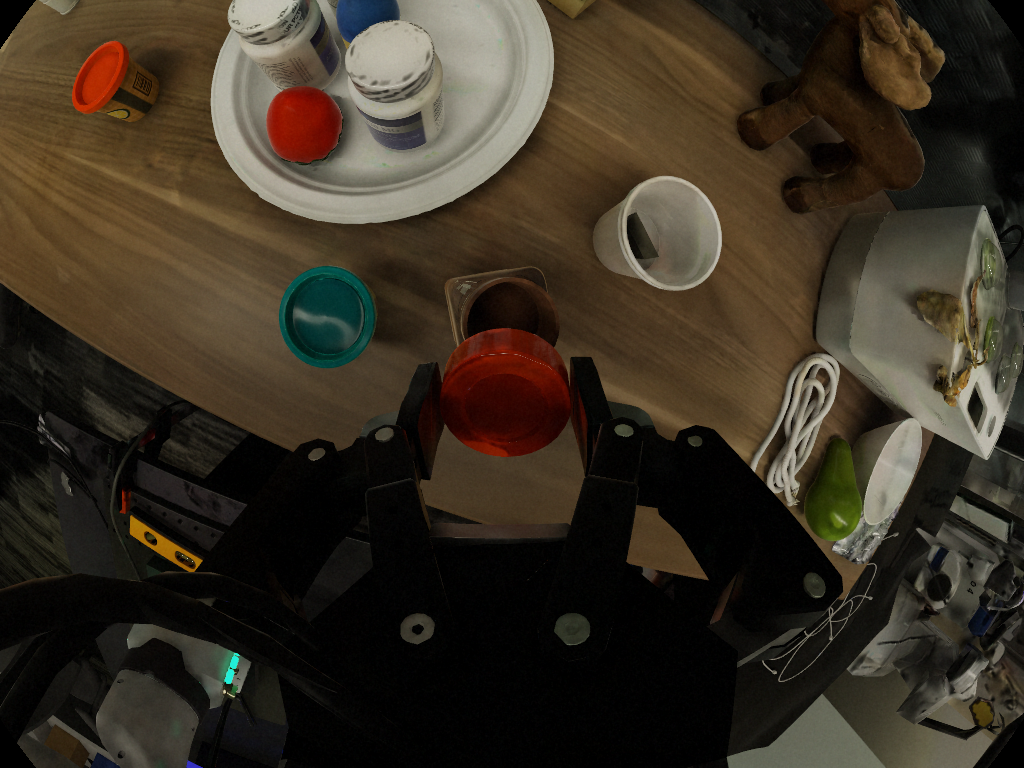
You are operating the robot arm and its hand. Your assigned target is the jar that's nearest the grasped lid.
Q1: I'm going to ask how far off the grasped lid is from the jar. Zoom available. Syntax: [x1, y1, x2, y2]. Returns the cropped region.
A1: [300, 190, 610, 500]
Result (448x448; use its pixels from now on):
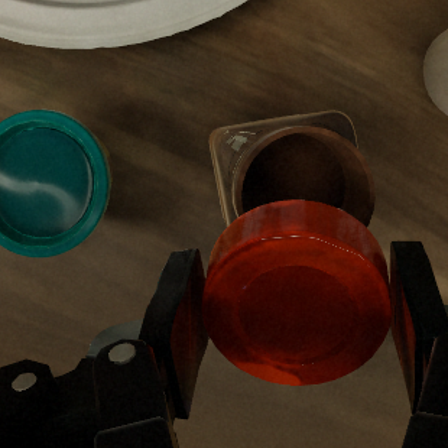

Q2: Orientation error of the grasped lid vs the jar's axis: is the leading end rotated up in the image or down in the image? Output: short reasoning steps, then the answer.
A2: Leading end at (297, 280)
10 mm back along its center line: (296, 303)
If it were straight, that would be at (304, 291)
The difference has a component of 13.1 px down in the image
At about 4.17 px/mm, that's 13.1 / 4.17 = 3.1 mm
Its tail end leans asin(3.1 / 10) = 18° that way, so its leading end points up in the image
Final answer: Up

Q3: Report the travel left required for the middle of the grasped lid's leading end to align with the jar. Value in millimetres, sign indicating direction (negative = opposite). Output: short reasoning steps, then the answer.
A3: Leading end at (297, 280), jar at (307, 196)
Gap along the axis ≈ 13.2 mm
Pushed straight on, it lands at (290, 268)
Its miss has a component of 17.4 px left
Scale that way ≈ 3.76 px/mm
Offset = 17.4 / 3.76 = 4.6 mm
Final answer: -4.6

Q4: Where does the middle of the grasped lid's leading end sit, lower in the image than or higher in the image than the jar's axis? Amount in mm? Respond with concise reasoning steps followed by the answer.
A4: Leading end at (297, 280), jar at (307, 196)
Gap along the axis ≈ 13.2 mm
Pushed straight on, it lands at (290, 268)
Its miss has a component of 70.8 px down in the image
Scale that way ≈ 3.74 px/mm
Offset = 70.8 / 3.74 = 18.9 mm
Final answer: Lower, 18.9 mm

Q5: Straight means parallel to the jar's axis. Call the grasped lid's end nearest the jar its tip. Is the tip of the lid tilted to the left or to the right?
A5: The tip is tilted to the right.

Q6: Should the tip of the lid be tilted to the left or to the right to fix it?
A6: The tip should be tilted to the left.

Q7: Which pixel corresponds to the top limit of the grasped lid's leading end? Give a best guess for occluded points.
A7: (296, 198)

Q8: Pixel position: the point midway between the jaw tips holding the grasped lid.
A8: (297, 274)

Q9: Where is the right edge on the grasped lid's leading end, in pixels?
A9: (387, 284)

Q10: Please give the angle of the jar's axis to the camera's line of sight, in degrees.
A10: 12°

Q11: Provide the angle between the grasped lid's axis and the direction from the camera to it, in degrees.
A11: 33°

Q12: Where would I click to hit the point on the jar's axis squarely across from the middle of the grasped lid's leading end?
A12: (316, 203)
